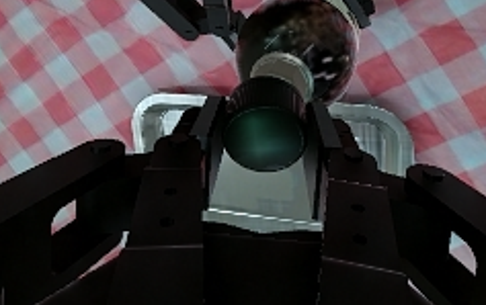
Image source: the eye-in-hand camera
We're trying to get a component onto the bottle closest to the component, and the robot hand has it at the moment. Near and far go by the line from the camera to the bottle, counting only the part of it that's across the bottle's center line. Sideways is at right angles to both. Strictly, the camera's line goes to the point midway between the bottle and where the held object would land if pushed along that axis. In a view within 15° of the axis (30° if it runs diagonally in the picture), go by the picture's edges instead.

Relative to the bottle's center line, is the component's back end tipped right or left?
Right
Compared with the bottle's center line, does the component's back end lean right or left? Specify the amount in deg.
Right, 14°
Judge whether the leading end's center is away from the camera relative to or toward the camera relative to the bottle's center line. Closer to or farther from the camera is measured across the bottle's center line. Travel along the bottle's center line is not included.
Toward
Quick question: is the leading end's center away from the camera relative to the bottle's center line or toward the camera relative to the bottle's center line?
Toward
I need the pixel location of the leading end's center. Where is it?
(266, 109)
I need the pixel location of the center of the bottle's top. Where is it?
(273, 98)
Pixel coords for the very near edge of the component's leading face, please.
(281, 78)
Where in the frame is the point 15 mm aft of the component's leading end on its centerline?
(264, 136)
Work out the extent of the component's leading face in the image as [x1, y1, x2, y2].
[226, 75, 306, 141]
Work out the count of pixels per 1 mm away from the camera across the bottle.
2.2
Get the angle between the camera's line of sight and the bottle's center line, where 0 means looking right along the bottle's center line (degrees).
29°
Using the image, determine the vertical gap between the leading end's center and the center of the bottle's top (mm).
16.8 mm
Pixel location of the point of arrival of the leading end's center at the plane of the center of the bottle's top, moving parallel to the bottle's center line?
(275, 90)
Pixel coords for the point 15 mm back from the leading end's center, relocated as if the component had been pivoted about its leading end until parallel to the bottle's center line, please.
(256, 130)
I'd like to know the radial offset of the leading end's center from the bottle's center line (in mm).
3.5 mm
